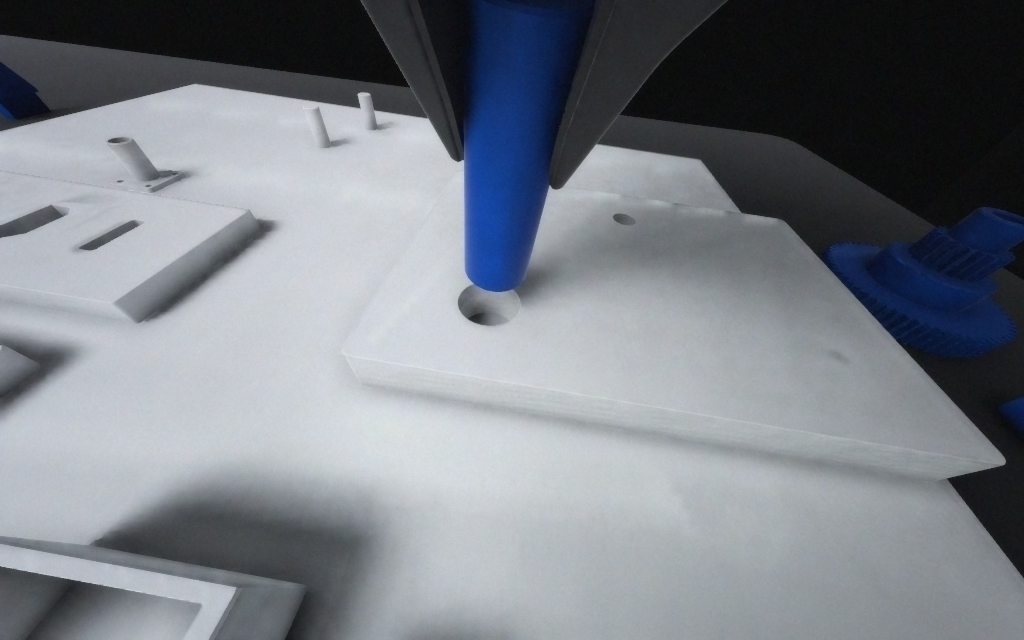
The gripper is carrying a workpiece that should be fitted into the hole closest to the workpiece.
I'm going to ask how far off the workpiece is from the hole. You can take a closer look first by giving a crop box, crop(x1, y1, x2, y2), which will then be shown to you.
crop(310, 0, 840, 530)
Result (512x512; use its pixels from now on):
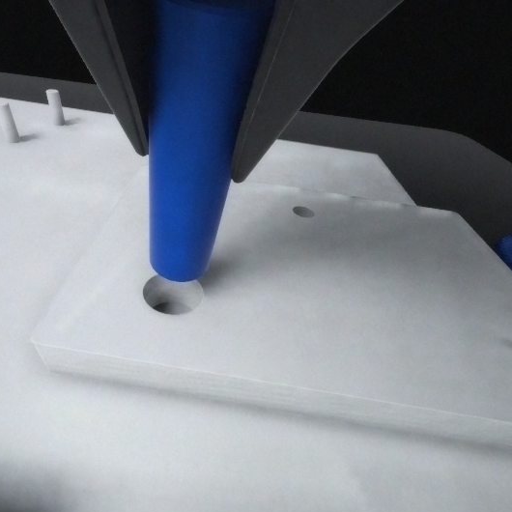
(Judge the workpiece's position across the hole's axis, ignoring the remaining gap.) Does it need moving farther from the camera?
No.
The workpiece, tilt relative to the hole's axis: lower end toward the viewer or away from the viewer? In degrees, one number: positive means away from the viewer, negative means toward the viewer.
9.6
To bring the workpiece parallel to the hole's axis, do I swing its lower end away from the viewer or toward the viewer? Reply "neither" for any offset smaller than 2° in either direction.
Toward
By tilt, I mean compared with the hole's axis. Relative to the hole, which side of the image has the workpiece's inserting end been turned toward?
Left
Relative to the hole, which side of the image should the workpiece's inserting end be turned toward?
Right
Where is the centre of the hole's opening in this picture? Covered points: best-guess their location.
[173, 291]
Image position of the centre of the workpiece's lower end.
[179, 259]
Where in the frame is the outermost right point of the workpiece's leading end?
[209, 262]
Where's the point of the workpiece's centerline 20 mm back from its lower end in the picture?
[187, 194]
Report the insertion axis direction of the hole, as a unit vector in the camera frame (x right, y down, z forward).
[-0.09, 0.66, 0.74]
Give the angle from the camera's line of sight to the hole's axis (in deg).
45.0°
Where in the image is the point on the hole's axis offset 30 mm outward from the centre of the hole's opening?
[178, 190]
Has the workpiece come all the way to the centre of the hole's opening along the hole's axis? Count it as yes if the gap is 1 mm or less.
No
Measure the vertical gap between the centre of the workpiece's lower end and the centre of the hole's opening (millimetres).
10.6 mm
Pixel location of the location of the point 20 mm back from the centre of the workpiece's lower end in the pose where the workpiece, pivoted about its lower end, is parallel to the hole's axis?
[184, 184]
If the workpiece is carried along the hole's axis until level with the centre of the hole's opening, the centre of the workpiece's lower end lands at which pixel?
[177, 287]
